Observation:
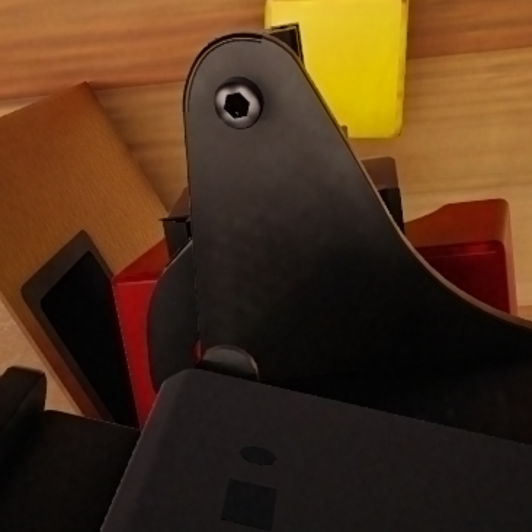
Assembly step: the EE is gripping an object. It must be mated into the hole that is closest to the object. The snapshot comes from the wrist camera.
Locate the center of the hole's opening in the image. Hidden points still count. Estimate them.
(117, 353)

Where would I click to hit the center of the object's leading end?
(154, 333)

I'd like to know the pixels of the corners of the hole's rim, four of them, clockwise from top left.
(89, 248), (182, 394), (149, 474), (37, 303)

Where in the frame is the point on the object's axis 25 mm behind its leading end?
(292, 324)

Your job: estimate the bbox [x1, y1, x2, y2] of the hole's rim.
[37, 248, 182, 474]

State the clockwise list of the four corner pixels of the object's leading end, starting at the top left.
(106, 277), (167, 230), (194, 380), (141, 447)

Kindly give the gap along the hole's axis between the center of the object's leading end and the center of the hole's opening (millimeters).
8

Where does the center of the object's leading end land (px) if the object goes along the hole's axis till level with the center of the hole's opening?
(116, 354)

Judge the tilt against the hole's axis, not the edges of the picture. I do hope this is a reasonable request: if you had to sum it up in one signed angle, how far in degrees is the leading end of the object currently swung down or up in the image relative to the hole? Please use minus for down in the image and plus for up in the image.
+22.7°

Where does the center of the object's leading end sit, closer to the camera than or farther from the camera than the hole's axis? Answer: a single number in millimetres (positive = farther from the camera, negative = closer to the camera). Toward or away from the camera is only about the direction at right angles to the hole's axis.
-1

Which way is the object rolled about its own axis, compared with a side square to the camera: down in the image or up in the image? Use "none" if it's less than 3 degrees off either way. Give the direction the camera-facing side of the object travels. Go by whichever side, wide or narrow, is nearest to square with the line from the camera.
Down

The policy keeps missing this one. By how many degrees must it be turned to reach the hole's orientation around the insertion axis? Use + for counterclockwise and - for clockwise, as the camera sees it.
2.3°

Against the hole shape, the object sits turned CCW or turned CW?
CW

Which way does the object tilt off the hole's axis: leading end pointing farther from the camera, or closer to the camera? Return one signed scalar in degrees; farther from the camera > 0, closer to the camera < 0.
4.7
